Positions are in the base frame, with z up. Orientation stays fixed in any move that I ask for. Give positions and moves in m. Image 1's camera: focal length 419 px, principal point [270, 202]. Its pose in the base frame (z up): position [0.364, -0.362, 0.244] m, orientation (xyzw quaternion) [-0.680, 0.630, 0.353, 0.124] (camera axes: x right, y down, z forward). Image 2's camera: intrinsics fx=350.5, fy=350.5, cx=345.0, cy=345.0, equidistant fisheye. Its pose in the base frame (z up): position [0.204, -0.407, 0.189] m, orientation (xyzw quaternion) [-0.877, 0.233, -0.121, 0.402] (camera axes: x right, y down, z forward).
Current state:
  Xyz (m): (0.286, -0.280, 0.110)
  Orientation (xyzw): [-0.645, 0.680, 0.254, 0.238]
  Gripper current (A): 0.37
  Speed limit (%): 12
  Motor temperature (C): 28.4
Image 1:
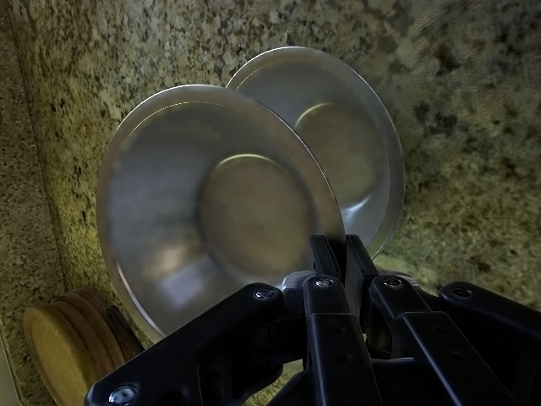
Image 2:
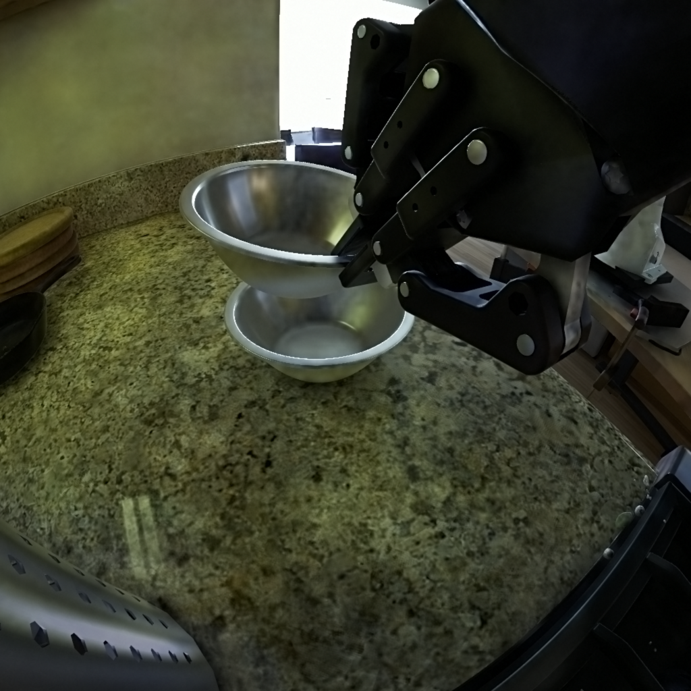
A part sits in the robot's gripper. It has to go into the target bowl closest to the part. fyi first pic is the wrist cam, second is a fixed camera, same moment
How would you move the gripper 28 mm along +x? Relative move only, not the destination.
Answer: (0.028, 0.000, 0.000)

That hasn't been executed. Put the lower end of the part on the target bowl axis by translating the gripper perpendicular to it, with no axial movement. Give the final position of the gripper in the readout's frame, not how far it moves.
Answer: (0.306, -0.281, 0.110)
